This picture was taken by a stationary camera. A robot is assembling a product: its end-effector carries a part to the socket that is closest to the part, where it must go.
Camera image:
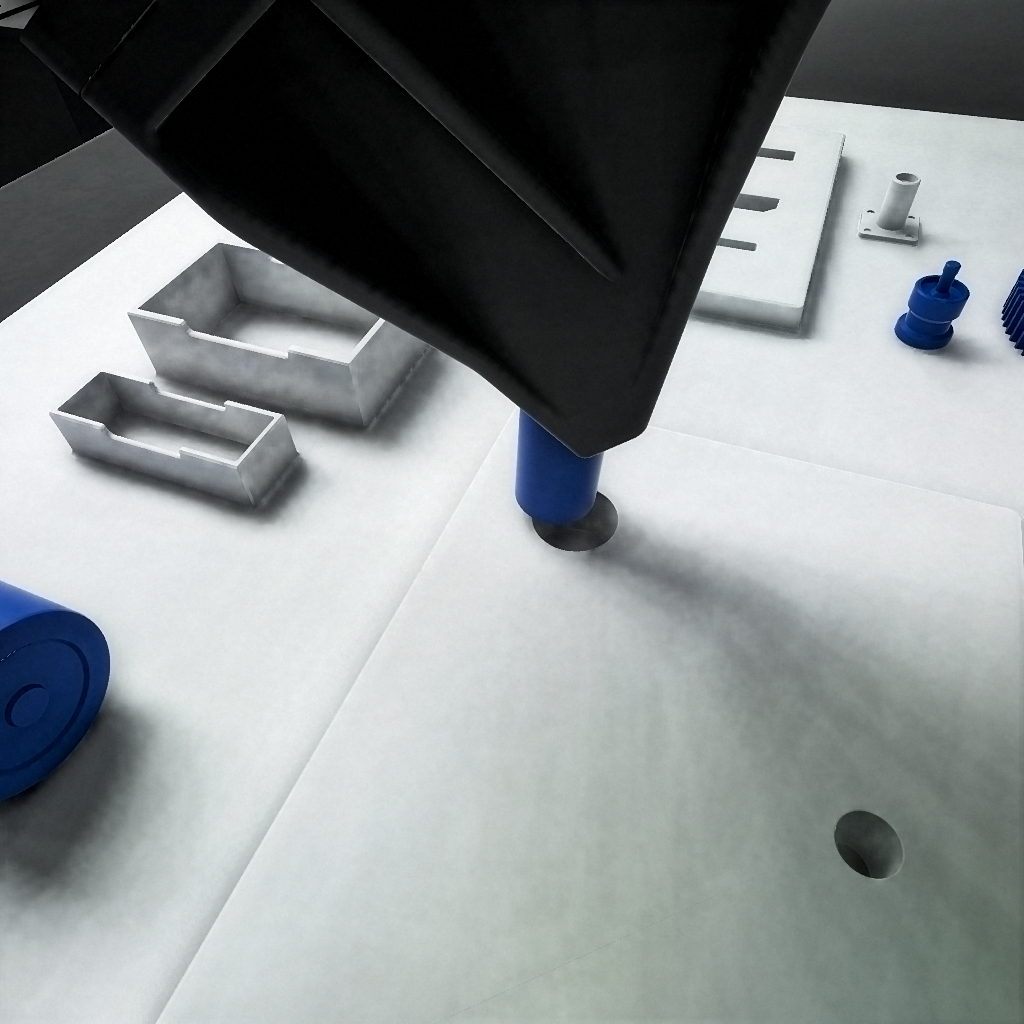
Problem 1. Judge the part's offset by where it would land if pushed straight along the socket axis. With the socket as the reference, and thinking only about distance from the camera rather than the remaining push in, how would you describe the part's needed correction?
Closer to the camera
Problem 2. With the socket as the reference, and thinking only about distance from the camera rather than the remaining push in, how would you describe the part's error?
Further from the camera than the target
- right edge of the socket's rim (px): x=617, y=518
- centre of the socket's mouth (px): x=574, y=517
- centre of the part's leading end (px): x=554, y=493
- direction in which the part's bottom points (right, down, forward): [-0.04, 0.61, 0.79]
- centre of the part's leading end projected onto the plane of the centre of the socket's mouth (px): x=554, y=504
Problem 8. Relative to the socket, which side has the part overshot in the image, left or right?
Left
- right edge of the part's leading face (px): x=595, y=496
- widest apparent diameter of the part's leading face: 81 px
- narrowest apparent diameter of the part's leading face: 62 px
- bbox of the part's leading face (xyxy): [514, 463, 595, 525]
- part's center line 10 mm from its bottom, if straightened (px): x=555, y=457
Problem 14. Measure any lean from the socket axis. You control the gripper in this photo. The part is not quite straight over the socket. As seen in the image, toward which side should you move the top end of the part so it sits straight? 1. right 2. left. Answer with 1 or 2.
2
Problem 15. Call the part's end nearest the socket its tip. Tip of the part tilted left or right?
Left
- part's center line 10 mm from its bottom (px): x=559, y=459
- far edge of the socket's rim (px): x=575, y=486
